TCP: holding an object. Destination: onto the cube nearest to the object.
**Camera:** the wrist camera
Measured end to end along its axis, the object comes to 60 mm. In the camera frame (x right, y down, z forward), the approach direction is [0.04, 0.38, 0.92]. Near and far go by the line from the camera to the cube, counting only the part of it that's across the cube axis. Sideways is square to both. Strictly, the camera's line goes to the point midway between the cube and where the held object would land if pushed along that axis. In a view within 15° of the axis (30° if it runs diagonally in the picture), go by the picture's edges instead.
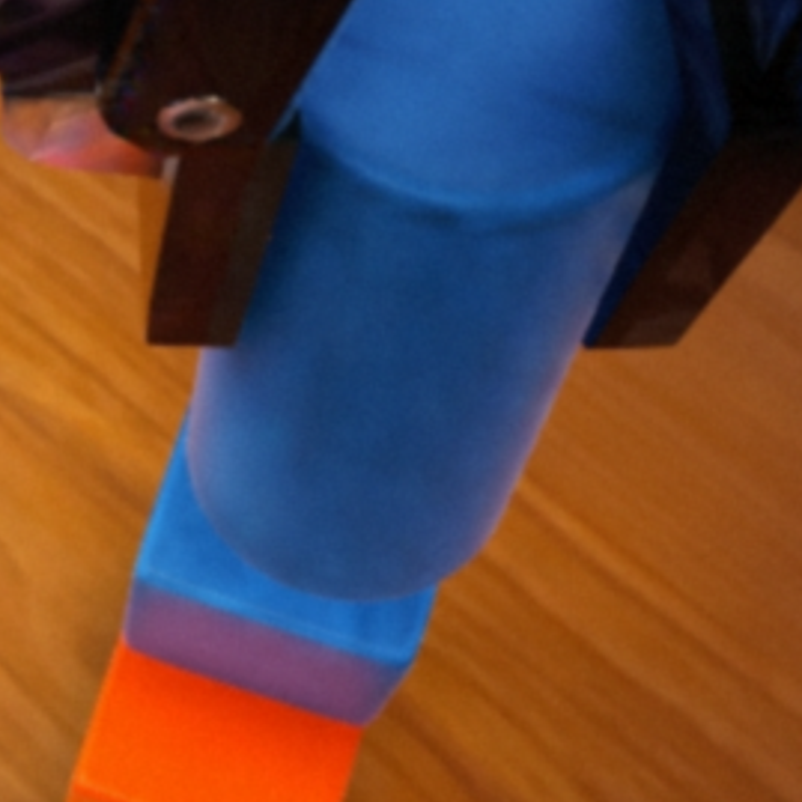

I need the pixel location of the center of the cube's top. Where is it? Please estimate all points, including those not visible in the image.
(312, 491)
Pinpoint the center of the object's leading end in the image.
(346, 455)
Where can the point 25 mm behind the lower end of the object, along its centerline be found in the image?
(390, 313)
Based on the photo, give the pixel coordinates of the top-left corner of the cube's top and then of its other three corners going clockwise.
(214, 322), (490, 409), (416, 672), (129, 575)
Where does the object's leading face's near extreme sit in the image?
(288, 591)
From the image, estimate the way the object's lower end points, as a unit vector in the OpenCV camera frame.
[0.02, 0.52, 0.85]
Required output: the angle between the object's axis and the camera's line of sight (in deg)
29.6
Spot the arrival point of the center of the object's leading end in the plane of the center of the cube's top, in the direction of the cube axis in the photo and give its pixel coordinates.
(316, 525)
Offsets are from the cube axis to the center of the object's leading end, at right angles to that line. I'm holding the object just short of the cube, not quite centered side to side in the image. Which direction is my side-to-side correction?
Leftward.
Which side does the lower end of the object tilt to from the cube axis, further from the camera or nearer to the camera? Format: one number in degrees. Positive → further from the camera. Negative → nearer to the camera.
-8.6
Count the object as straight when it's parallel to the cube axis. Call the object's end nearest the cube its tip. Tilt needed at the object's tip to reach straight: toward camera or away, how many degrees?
Away, 8.6°
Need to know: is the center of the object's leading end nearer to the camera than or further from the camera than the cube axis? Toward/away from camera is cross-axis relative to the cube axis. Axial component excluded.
nearer
